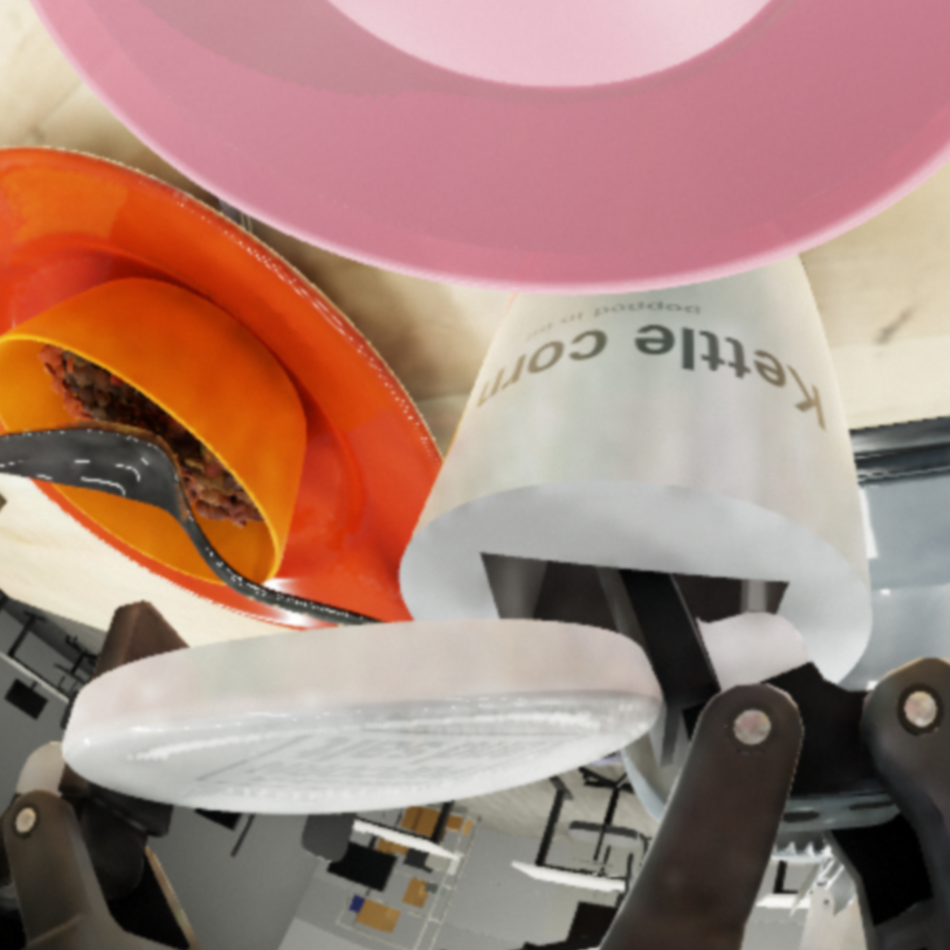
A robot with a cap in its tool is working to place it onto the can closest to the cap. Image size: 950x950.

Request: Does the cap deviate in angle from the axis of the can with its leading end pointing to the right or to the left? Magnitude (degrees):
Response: 26° left
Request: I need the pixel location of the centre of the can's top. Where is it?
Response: (628, 643)
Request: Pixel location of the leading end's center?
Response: (364, 731)
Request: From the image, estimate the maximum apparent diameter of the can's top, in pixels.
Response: 476
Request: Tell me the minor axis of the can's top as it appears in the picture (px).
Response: 241
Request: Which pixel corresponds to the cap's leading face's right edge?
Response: (637, 683)
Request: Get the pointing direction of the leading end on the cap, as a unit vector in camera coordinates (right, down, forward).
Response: [-0.06, -0.76, 0.65]
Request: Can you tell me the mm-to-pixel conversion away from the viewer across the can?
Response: 3.2
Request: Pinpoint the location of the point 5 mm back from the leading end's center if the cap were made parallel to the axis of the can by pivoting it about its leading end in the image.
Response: (350, 763)
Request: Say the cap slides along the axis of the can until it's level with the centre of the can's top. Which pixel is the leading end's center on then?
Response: (424, 585)
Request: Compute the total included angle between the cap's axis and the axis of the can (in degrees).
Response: 27
